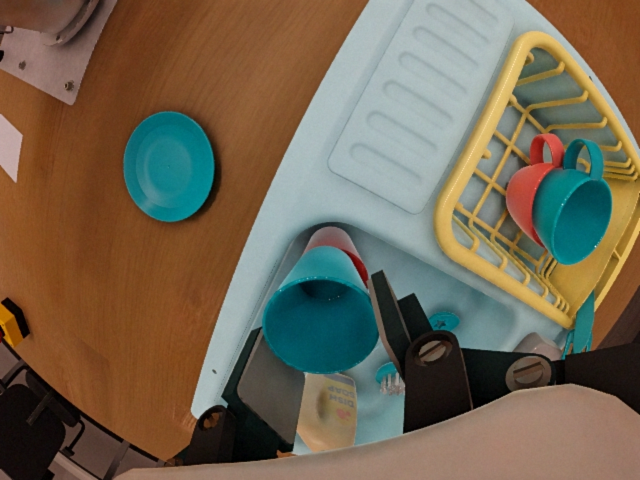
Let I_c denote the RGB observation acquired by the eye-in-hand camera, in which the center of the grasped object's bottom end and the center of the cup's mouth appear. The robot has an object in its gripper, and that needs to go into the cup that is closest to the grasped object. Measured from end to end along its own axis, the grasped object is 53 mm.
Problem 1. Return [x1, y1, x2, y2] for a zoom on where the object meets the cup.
[220, 210, 420, 410]
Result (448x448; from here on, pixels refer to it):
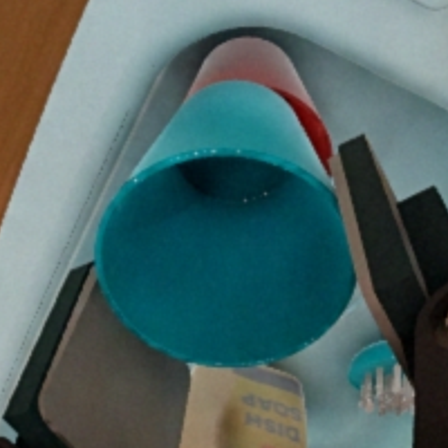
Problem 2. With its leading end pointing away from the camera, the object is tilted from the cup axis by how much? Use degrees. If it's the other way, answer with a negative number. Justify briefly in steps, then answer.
If it were straight, the object would be seen about 27° from end-on
It's seen about 22° from end-on
Its tail end leans 27 - 22 = 5° towards the camera, so its leading end points away from the camera
Answer: +5
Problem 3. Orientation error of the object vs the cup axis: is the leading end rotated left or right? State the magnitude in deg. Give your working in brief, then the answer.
Leading end at [235, 143]
50 mm back along its center line: [226, 260]
If it were straight, that would be at [231, 283]
The difference has a component of 4.3 px left
At about 6.2 px/mm, that's 4.3 / 6.2 = 0.7 mm
Its tail end leans asin(0.7 / 50) = 1° that way, so its leading end points right
Answer: 1 degree right
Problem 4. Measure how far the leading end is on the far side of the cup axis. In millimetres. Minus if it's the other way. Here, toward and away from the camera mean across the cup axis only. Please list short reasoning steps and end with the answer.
Leading end at [235, 143], cup at [247, 164]
Gap along the axis ≈ 3.5 mm
Pushed straight in, it lands at [236, 136]
Its miss has a component of 27.2 px towards the camera
Scale that way ≈ 3.66 px/mm
Offset = 27.2 / 3.66 = 7.4 mm
Answer: -7.4
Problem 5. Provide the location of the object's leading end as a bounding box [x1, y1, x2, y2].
[169, 79, 302, 202]
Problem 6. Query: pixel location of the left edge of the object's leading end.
[169, 142]
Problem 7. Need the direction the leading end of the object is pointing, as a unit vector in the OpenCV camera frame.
[0.05, -0.26, 0.96]
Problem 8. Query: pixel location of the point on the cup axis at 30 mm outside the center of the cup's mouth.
[248, 236]
